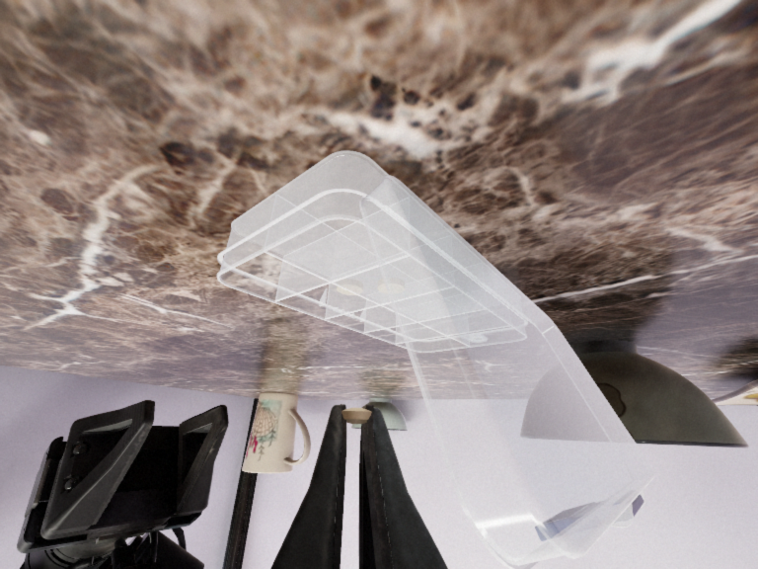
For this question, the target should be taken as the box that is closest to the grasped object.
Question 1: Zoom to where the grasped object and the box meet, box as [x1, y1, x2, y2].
[280, 260, 500, 480]
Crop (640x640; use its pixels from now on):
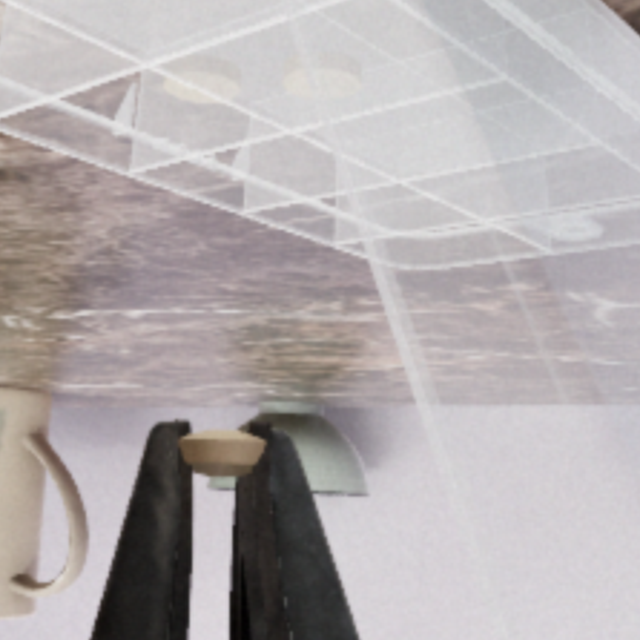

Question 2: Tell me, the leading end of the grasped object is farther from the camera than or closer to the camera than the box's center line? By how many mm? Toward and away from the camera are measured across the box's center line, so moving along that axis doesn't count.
closer, 2.4 mm

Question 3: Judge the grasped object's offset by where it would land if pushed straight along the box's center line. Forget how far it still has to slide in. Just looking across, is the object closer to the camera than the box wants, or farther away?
closer
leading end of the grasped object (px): [222, 429]
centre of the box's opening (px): [264, 177]
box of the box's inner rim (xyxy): [133, 133, 395, 211]
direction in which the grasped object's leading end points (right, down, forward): [0.02, -0.92, 0.40]
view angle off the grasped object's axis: 87 deg

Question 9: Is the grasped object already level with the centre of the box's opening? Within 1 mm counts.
no
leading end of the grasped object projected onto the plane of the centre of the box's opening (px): [238, 171]
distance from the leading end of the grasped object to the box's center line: 4.5 mm
